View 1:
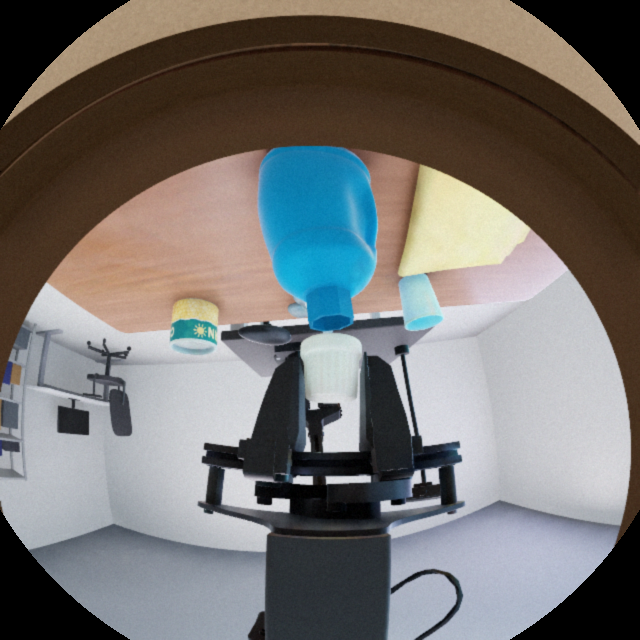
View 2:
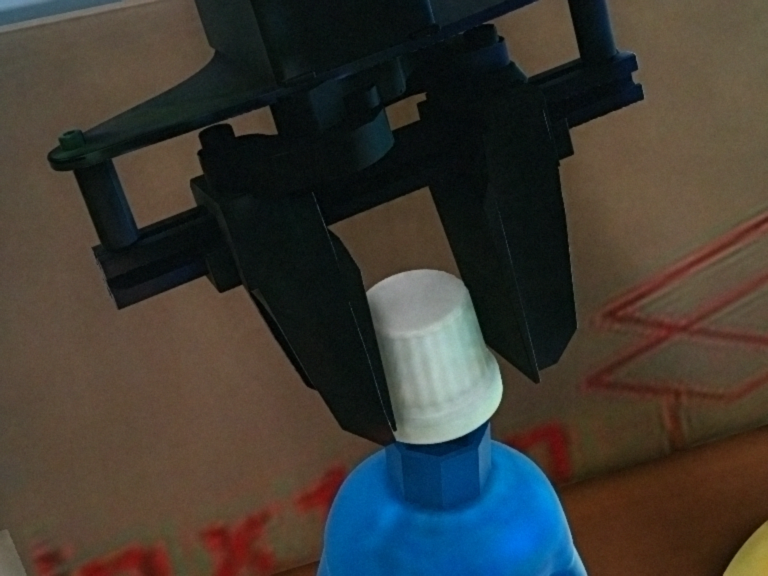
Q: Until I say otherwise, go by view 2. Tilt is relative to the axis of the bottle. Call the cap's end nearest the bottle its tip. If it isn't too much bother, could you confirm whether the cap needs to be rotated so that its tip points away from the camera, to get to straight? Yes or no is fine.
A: Yes
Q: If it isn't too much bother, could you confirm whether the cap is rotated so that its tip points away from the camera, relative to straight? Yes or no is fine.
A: No
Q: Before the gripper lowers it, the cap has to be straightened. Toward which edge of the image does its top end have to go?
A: Right
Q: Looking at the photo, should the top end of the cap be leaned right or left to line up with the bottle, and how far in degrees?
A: Right, 7.8°
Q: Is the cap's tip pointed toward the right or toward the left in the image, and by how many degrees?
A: Toward the right, 7.8°
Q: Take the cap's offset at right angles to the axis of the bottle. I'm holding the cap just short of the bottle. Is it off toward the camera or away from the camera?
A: It's off toward the camera.
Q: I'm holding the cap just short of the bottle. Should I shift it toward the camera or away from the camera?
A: I should shift it away from the camera.
